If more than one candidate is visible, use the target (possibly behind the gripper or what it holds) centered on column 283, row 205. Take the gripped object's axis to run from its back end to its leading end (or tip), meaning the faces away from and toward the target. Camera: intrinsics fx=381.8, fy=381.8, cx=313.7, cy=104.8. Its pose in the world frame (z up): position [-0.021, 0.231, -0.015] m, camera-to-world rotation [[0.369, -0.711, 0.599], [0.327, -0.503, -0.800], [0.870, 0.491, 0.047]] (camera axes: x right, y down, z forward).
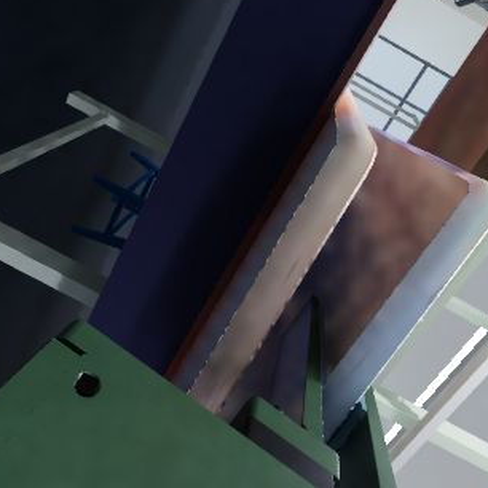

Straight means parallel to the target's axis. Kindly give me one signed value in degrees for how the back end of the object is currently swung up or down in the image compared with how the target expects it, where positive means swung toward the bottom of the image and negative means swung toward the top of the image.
+7°
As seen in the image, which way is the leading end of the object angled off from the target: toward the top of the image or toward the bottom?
top
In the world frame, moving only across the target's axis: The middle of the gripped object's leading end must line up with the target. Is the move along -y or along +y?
+y
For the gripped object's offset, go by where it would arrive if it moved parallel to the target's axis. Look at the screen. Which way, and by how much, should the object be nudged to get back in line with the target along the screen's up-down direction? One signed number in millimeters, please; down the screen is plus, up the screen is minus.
-9 mm
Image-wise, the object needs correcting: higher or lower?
Higher
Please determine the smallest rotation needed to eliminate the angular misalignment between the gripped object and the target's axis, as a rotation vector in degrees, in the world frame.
[-3, 7, 0]
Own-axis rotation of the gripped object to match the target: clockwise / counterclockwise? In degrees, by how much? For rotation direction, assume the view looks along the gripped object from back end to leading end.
8 deg counterclockwise
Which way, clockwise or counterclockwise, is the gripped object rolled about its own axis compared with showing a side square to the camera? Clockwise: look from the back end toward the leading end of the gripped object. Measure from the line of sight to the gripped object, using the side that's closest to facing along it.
counterclockwise
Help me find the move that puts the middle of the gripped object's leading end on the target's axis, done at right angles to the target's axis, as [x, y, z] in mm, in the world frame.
[5.6, 11.4, 0.0]
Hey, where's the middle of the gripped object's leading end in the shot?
(312, 236)
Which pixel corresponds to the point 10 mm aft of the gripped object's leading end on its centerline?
(324, 245)
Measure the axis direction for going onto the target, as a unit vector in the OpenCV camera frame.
[-0.87, -0.49, -0.05]
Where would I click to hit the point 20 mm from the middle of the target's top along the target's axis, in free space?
(308, 218)
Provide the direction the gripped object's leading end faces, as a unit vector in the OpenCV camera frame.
[-0.80, -0.60, -0.02]
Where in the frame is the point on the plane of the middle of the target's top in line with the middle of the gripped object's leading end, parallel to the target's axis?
(275, 216)
